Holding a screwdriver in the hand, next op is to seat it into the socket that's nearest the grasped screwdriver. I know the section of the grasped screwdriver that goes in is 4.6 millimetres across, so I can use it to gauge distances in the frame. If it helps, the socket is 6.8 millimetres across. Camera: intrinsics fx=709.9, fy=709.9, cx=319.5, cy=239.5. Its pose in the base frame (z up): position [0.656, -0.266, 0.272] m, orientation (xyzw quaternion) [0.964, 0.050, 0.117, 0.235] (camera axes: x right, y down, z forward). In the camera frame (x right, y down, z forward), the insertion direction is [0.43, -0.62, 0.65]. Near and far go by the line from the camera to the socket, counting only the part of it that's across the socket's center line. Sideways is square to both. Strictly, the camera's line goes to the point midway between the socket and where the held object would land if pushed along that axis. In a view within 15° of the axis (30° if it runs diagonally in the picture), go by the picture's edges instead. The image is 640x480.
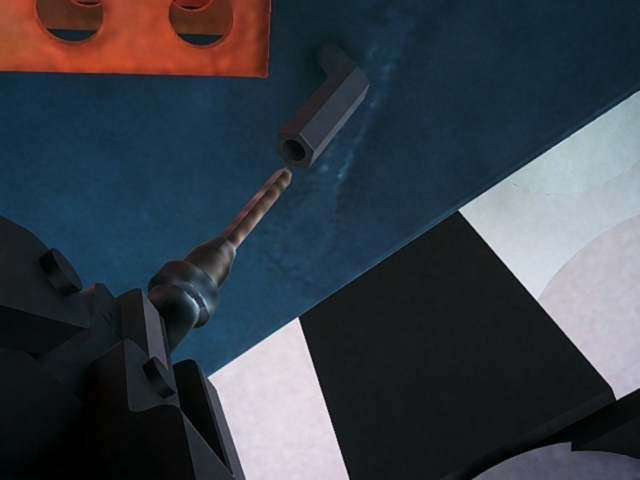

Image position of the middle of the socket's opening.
(293, 150)

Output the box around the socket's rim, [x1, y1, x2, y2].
[282, 139, 305, 161]

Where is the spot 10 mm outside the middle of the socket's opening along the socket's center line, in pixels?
(276, 171)

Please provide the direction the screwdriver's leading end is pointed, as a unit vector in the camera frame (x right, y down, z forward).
[0.39, -0.57, 0.73]

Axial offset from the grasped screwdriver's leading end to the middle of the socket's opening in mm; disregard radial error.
10.7 mm

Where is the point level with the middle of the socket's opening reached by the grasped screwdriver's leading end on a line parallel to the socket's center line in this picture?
(307, 147)

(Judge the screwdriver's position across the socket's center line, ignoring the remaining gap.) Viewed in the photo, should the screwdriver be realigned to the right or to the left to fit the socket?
Left

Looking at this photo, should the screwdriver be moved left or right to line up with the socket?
It should be moved left.

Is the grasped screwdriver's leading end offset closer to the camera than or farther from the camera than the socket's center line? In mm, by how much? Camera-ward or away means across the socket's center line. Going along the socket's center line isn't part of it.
4.2 mm closer

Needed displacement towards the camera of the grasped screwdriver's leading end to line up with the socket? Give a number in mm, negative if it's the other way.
-4.2

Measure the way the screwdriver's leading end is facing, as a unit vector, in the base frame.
[0.53, 0.24, -0.81]

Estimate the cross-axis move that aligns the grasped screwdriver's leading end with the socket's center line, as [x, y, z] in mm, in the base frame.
[-2.8, -2.2, -3.0]

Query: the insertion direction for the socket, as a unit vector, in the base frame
[0.56, 0.33, -0.76]

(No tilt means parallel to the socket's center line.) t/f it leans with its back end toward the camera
true

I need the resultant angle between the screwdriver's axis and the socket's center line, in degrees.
6
